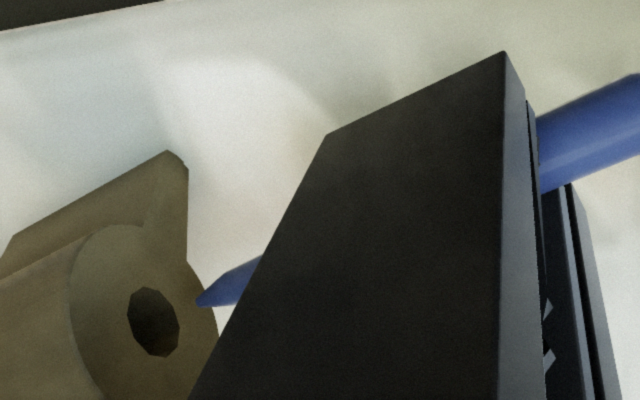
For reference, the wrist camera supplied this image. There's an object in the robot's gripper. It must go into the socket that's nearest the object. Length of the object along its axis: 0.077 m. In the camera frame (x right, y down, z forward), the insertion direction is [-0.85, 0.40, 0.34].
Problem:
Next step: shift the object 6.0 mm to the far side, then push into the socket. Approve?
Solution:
No. That move goes the wrong way. Tilt the object's back end 4° to the far side, pivoting on its leading end. Shift the object 6.0 mm to the near side. Then push it straight in.
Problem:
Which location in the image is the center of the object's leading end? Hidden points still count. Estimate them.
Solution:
(199, 302)
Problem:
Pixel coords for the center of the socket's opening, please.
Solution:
(154, 321)
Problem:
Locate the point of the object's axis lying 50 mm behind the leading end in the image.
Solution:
(465, 187)
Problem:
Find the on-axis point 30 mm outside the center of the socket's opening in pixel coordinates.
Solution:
(305, 255)
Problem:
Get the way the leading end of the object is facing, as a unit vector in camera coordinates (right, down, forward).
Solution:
[-0.83, 0.39, 0.40]
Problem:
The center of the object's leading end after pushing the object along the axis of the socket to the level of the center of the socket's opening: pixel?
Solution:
(175, 313)
